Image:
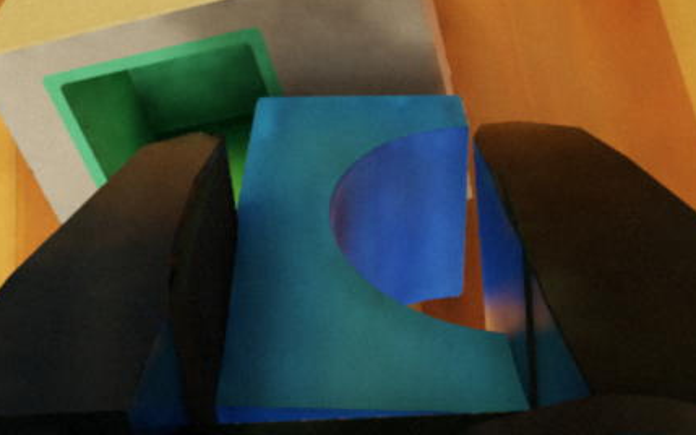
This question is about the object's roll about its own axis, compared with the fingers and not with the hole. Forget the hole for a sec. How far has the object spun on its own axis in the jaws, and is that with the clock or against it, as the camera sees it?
5 degrees with the clock

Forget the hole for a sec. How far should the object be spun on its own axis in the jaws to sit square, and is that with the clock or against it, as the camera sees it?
5 degrees against the clock

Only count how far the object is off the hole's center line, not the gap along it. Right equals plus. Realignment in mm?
-27.4 mm

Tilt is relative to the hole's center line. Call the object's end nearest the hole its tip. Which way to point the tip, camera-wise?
Toward the camera.

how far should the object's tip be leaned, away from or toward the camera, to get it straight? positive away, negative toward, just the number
-8°

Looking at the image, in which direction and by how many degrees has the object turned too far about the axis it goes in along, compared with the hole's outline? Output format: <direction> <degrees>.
clockwise 14

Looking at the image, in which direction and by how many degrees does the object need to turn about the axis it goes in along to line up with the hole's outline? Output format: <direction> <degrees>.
counterclockwise 14
